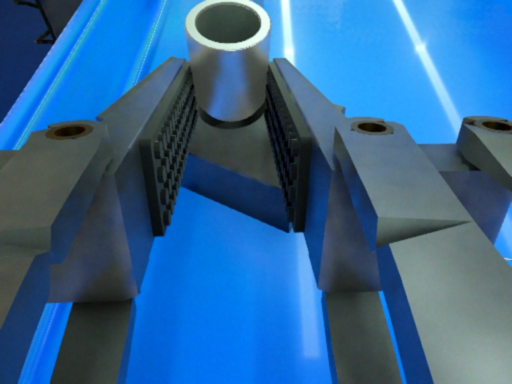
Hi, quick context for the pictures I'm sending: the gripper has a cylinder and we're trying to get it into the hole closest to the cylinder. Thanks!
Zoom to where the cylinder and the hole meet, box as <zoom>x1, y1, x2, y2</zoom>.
<zoom>140, 0, 400, 260</zoom>
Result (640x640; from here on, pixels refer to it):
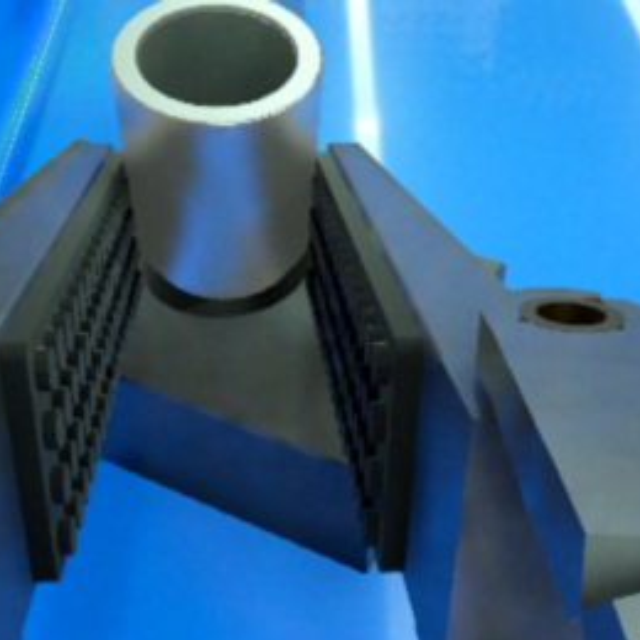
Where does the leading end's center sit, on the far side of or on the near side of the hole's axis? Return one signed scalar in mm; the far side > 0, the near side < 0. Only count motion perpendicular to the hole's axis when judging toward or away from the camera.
-11.7
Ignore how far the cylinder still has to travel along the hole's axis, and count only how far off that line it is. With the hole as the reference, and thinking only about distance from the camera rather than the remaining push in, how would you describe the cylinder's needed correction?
Further from the camera
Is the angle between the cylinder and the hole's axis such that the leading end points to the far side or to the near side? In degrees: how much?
8.9 degrees to the far side
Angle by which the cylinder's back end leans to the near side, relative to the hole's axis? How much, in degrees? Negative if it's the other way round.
8.9
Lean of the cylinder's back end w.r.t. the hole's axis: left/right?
Right
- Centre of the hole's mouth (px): (225, 261)
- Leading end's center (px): (223, 245)
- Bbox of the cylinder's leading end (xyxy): [150, 194, 296, 301]
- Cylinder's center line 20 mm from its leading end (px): (219, 131)
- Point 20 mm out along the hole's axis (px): (213, 151)
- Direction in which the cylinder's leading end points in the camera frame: [-0.03, 0.51, 0.86]
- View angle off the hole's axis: 52.5 degrees
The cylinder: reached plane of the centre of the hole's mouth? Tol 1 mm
No
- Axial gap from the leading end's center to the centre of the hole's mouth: 11.8 mm
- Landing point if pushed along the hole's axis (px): (230, 308)
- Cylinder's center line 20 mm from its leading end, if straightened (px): (209, 117)
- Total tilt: 9.4 degrees
